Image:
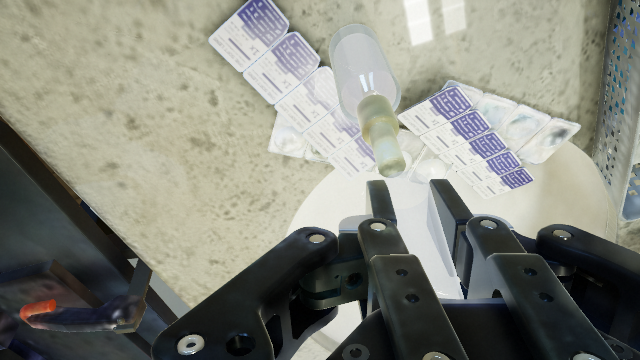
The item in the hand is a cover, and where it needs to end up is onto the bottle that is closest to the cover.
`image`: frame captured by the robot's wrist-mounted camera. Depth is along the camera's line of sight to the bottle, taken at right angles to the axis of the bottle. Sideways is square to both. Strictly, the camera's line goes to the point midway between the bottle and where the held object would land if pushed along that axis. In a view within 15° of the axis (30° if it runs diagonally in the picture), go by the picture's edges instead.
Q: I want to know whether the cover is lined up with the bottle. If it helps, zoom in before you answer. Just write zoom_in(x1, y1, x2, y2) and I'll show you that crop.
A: zoom_in(350, 120, 500, 270)
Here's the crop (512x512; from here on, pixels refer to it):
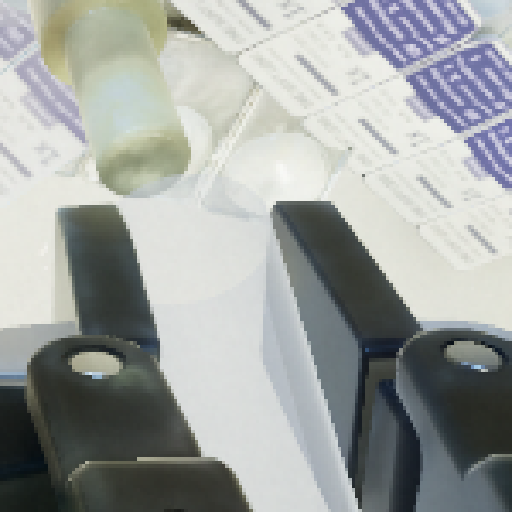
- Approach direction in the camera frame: [-0.06, -0.64, 0.76]

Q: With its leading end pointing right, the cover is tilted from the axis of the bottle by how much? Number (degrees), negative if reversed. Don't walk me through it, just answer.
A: 3.0

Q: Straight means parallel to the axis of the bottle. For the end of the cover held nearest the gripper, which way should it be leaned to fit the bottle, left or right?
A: right
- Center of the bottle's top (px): (145, 166)
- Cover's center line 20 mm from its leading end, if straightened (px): (222, 363)
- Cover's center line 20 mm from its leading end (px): (213, 364)

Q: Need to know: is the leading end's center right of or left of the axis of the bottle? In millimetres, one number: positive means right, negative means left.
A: 1
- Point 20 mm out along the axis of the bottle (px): (179, 274)
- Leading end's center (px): (182, 241)
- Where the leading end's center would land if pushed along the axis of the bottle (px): (160, 173)

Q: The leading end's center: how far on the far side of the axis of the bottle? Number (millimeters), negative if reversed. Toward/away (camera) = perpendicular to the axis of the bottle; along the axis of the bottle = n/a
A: 2

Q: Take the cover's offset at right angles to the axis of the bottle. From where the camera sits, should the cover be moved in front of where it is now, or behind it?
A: in front
